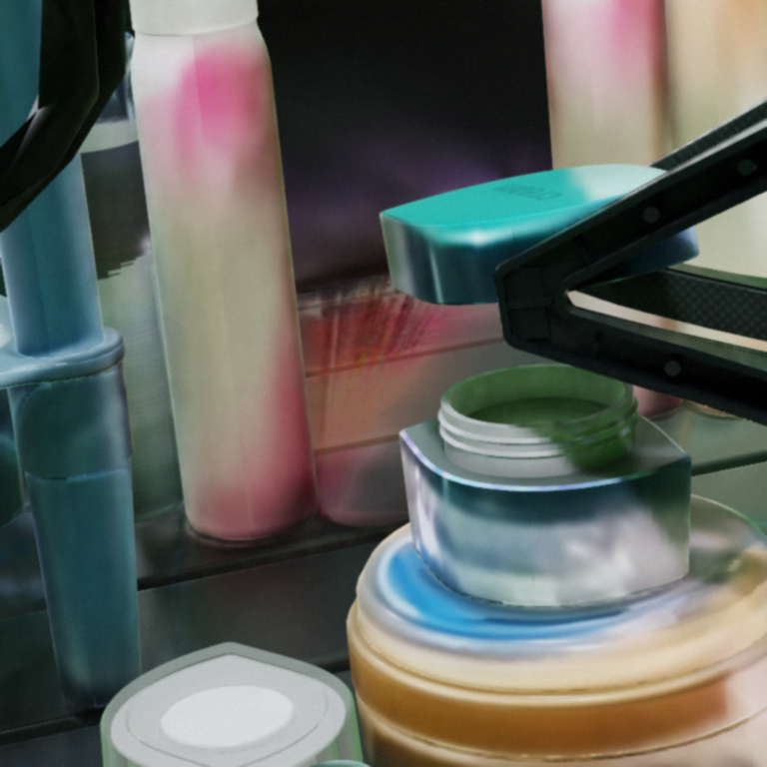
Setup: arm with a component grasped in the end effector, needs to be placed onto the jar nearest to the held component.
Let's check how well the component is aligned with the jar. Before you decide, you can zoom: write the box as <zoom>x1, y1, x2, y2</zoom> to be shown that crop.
<zoom>347, 120, 767, 540</zoom>
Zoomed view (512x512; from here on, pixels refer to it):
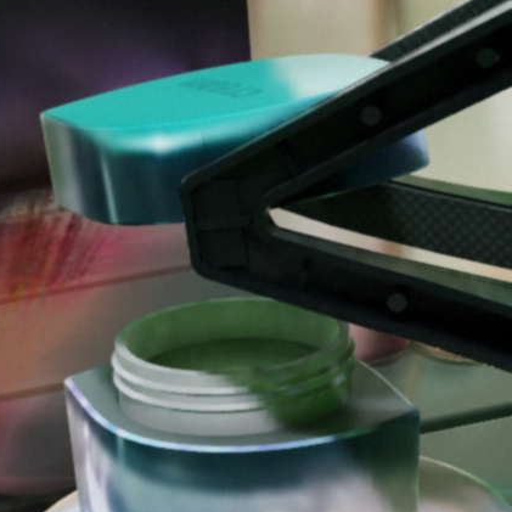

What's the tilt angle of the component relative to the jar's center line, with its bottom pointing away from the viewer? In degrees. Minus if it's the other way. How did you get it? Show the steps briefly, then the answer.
If it were straight, the component would be seen about 74° from end-on
It's seen about 80° from end-on
Its back end leans 80 - 74 = 6° away from the viewer, so its bottom points toward the viewer
Answer: -6

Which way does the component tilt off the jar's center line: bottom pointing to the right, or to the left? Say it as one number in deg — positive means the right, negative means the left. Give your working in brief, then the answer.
Bottom at (237, 186)
10 mm back along its center line: (225, 120)
If it were straight, that would be at (232, 120)
The difference has a component of 7.6 px to the left
At about 6.83 px/mm, that's 7.6 / 6.83 = 1.1 mm
Its back end leans asin(1.1 / 10) = 6° that way, so its bottom points to the right
Answer: 6

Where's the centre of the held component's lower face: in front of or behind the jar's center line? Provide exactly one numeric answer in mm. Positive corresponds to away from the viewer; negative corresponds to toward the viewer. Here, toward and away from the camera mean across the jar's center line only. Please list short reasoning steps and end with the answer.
Bottom at (237, 186), jar at (231, 334)
Gap along the axis ≈ 24.6 mm
Pushed straight on, it lands at (247, 342)
Its miss has a component of 9.5 px toward the viewer
Scale that way ≈ 2.18 px/mm
Offset = 9.5 / 2.18 = 4.4 mm
Answer: -4.4
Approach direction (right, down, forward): [0.08, 0.94, 0.32]
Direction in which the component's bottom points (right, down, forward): [0.19, 0.96, 0.20]
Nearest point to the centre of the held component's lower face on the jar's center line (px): (220, 179)
